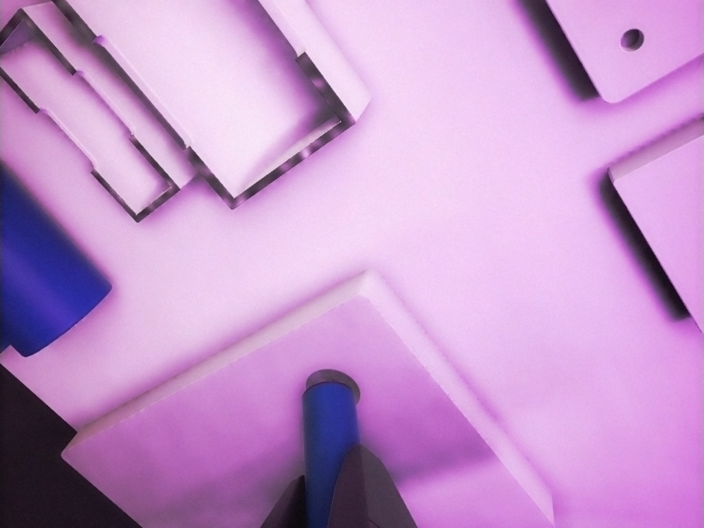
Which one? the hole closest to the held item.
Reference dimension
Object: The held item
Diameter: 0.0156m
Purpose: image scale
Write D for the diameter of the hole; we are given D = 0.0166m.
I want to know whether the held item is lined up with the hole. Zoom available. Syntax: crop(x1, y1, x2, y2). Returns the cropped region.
crop(220, 330, 400, 510)
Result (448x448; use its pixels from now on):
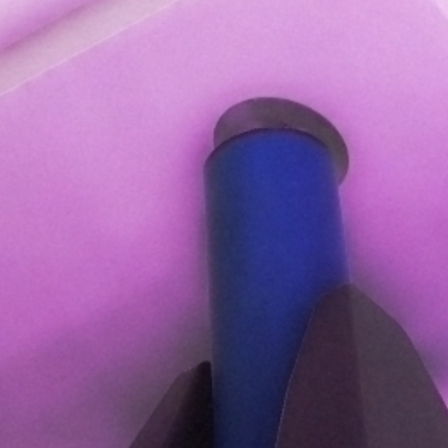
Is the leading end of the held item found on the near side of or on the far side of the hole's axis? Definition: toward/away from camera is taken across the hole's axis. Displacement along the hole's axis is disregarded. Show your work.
Leading end at (268, 168), hole at (280, 152)
Gap along the axis ≈ 5.9 mm
Pushed straight in, it lands at (280, 134)
Its miss has a component of 16.9 px to the near side
Scale that way ≈ 5.96 px/mm
Offset = 16.9 / 5.96 = 2.8 mm
Final answer: near side
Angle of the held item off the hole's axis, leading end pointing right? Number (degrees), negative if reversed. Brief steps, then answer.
Leading end at (268, 168)
20 mm back along its center line: (282, 315)
If it were straight, that would be at (223, 298)
The difference has a component of 61.0 px right
At about 9.39 px/mm, that's 61.0 / 9.39 = 6.5 mm
Its rear end leans asin(6.5 / 20) = 19° that way, so its leading end points left
Final answer: -19
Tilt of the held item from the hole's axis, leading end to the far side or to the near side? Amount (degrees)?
near side, 2 deg
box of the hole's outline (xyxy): [213, 98, 347, 203]
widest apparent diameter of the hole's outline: 137 px
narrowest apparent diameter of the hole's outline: 99 px
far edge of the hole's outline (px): (264, 198)
